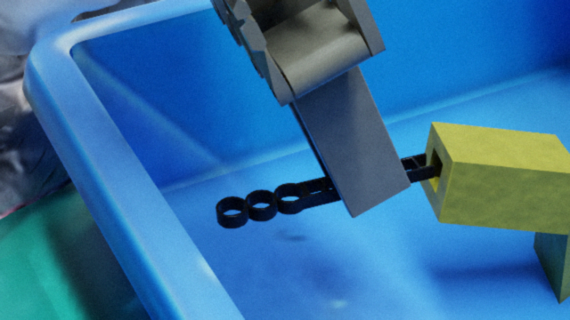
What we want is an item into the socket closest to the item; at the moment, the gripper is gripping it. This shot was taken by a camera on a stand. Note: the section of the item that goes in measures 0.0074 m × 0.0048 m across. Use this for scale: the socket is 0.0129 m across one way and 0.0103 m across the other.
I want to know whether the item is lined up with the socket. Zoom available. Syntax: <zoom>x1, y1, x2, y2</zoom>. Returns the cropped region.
<zoom>370, 100, 470, 200</zoom>
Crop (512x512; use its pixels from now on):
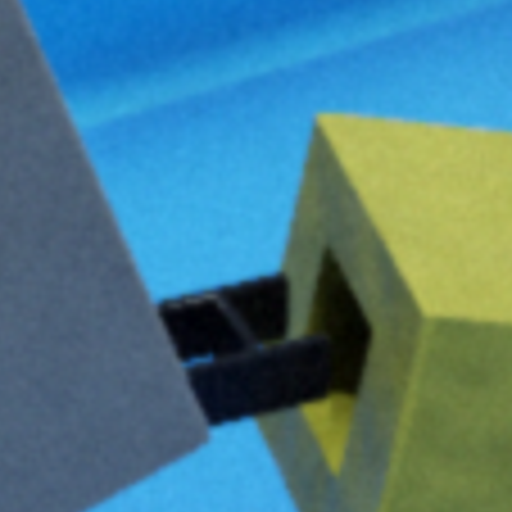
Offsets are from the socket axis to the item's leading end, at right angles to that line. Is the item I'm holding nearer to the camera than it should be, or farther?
It's nearer than it should be.
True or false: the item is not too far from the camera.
True
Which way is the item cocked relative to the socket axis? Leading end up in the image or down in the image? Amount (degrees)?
Up, 18.4°
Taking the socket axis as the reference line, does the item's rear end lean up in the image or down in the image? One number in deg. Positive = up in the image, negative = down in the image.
-18.4
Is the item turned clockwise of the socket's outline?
Yes.
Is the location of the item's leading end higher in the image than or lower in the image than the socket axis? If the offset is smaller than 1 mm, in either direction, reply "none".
Higher
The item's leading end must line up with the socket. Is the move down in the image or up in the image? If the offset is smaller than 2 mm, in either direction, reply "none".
none
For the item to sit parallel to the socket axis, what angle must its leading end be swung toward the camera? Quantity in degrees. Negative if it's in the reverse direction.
2.7
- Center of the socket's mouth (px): (331, 359)
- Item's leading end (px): (305, 335)
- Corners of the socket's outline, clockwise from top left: (326, 241), (373, 330), (337, 480), (291, 388)
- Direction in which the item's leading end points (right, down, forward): [0.95, -0.22, 0.20]
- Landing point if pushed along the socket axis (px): (345, 339)
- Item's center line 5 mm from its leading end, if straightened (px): (227, 327)
